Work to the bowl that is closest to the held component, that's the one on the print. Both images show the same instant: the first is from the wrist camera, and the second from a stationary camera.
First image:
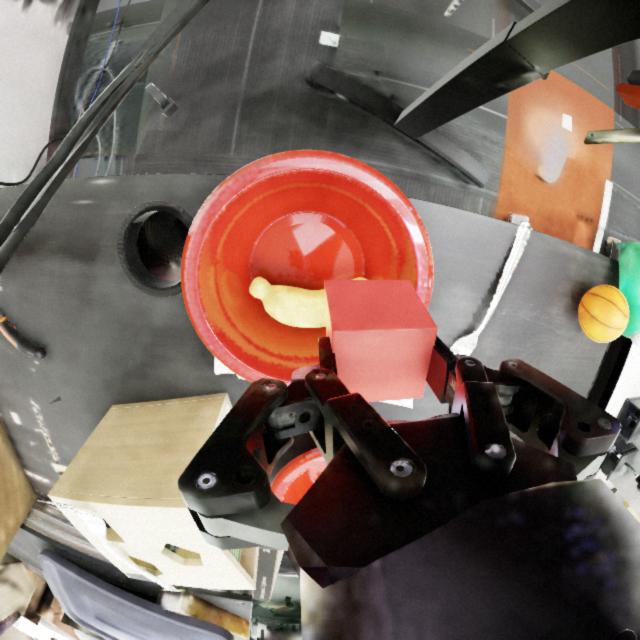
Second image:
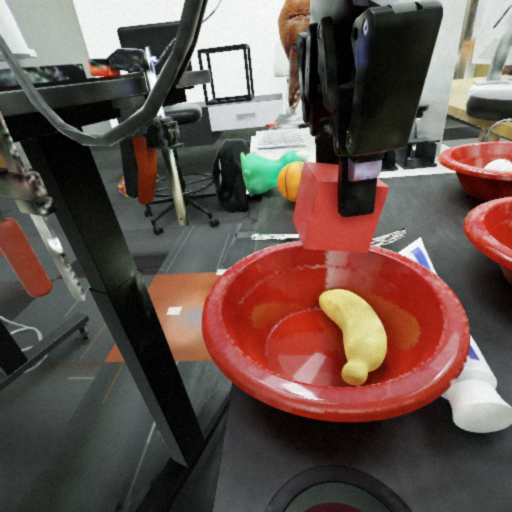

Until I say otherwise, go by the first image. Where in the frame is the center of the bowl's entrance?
[307, 286]
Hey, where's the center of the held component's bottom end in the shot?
[366, 314]
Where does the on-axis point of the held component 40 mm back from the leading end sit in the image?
[379, 359]
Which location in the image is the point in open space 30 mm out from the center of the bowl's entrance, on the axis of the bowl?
[308, 301]
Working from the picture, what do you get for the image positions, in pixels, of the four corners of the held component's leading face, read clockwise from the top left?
[324, 279], [412, 279], [400, 343], [323, 346]
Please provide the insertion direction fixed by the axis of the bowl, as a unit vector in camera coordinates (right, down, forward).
[-0.05, -0.36, 0.93]
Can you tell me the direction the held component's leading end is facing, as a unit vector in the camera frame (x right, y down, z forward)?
[-0.05, -0.58, 0.82]
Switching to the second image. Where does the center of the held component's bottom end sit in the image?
[327, 235]
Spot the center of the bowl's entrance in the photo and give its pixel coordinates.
[326, 296]
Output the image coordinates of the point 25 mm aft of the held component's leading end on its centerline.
[336, 204]
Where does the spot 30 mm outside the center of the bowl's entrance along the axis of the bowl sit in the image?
[326, 260]
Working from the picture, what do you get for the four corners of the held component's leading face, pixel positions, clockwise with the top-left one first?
[291, 219], [347, 225], [368, 255], [303, 248]
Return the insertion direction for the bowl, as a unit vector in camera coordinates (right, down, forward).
[0.10, 0.85, 0.51]
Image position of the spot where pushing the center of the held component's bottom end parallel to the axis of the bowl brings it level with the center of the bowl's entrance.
[326, 268]
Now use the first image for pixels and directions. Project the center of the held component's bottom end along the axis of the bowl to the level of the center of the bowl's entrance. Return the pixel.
[358, 298]
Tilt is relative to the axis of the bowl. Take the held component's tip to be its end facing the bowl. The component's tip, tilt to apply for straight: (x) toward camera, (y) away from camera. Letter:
y
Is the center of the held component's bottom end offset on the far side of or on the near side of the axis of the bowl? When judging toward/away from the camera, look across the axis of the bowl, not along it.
Far side
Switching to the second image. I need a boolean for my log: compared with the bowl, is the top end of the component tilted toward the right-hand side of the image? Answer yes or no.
yes
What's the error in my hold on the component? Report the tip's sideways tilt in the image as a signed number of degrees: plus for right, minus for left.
-13°
